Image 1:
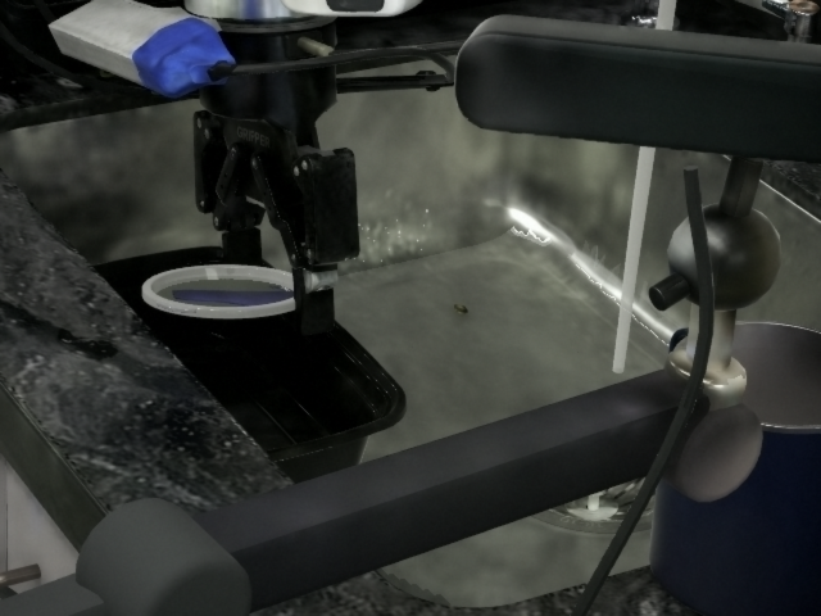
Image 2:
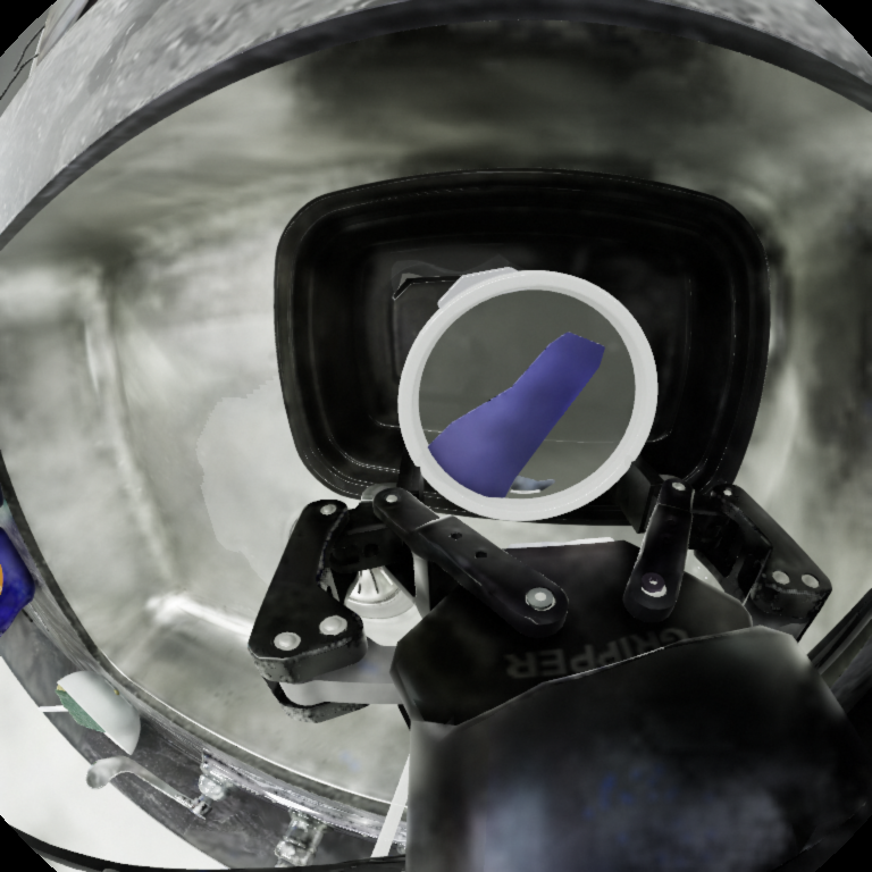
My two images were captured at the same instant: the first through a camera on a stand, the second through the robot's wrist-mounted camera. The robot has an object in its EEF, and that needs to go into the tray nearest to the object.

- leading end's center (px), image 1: (230, 298)
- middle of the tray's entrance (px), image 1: (211, 345)
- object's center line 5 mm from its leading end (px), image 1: (230, 290)
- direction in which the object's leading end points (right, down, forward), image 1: [-0.02, 0.96, 0.27]
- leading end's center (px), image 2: (526, 408)
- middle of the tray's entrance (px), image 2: (517, 357)
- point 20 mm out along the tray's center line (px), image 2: (514, 367)
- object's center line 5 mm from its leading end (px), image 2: (529, 413)
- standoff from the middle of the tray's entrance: 24.0 mm
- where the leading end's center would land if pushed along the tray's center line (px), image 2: (527, 391)
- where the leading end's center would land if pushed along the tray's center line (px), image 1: (229, 336)
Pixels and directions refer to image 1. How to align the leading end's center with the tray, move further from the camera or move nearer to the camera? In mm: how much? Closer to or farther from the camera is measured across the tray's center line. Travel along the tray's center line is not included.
nearer, 10.7 mm
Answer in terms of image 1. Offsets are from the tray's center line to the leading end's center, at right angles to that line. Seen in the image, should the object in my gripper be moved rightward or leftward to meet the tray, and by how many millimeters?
Leftward, 9.9 mm
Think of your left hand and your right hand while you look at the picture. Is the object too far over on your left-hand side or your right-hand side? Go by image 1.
It's too far over on the right-hand side.
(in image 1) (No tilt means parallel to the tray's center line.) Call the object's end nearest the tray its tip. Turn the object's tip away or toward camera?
away
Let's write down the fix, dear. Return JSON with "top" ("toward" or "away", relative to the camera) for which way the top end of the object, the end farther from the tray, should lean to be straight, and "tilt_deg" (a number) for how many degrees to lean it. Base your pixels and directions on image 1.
{"top": "toward", "tilt_deg": 13}
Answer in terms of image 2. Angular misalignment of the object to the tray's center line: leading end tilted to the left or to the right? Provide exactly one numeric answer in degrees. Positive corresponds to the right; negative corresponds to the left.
-12
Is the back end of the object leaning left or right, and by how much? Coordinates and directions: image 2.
Right, 12°
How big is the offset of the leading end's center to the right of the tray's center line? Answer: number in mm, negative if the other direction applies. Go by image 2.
5.2
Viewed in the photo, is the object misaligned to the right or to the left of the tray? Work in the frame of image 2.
Right
